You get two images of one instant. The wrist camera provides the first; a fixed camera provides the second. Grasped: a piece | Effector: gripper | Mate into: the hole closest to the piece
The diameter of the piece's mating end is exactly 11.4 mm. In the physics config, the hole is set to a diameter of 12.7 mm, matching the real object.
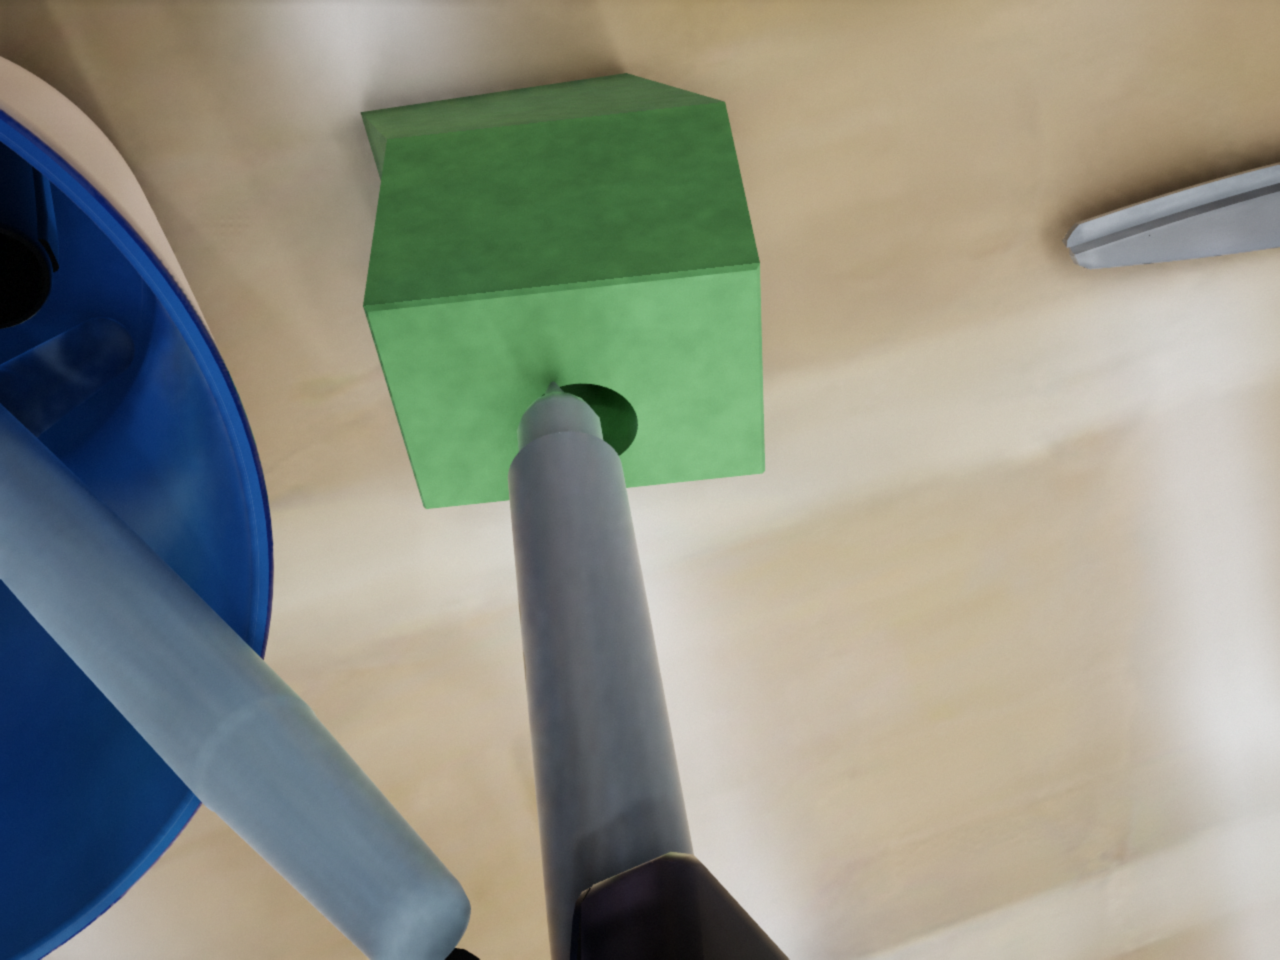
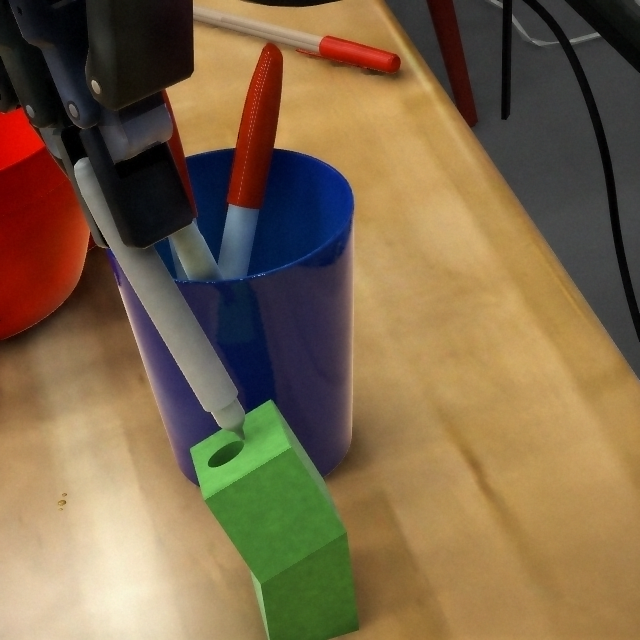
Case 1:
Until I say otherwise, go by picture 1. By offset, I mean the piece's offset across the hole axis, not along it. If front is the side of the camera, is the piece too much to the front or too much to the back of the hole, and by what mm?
Too much to the front, 6.5 mm.
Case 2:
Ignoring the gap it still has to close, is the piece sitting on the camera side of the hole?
Yes
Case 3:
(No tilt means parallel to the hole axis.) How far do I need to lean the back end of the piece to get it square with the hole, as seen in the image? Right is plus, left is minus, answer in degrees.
-4°
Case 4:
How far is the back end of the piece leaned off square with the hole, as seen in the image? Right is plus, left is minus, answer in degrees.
4°
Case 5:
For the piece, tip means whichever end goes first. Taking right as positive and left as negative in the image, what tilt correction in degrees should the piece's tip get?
4°
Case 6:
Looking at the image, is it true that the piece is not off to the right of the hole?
Yes
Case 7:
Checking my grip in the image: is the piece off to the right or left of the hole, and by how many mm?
Left, 2.9 mm
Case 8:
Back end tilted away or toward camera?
toward
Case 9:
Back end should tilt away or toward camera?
away
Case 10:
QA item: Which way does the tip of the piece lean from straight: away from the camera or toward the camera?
The tip leans 4° away from the camera.
